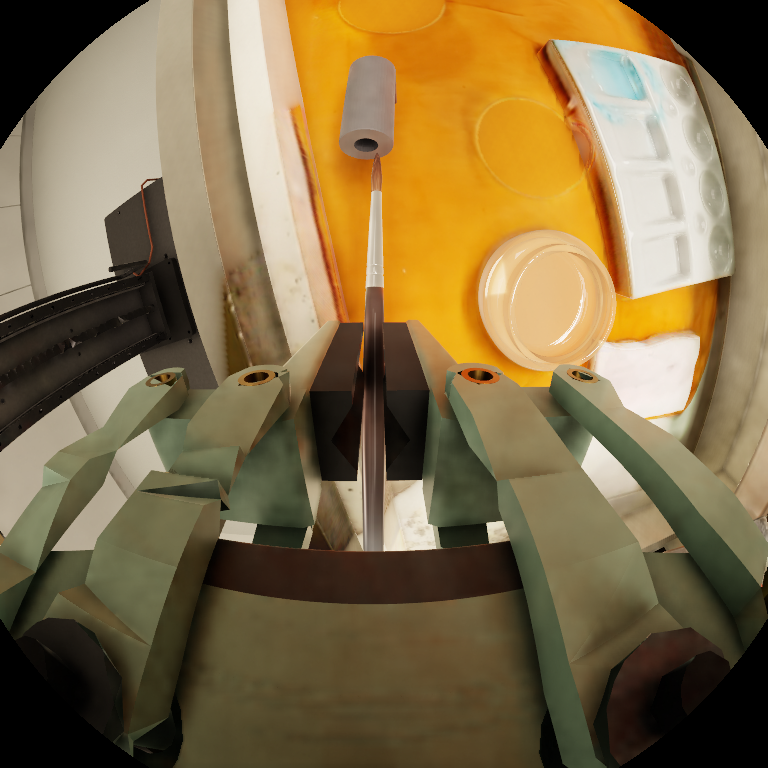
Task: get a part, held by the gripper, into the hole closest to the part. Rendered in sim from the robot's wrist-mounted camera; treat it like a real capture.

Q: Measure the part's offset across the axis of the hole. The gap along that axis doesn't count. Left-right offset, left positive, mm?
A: -4.4 mm

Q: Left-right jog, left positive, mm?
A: 4.4 mm

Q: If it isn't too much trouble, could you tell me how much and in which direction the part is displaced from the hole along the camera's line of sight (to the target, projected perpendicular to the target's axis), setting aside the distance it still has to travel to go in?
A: 2.5 mm away from the camera

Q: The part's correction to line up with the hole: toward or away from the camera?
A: Toward

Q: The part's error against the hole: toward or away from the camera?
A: Away
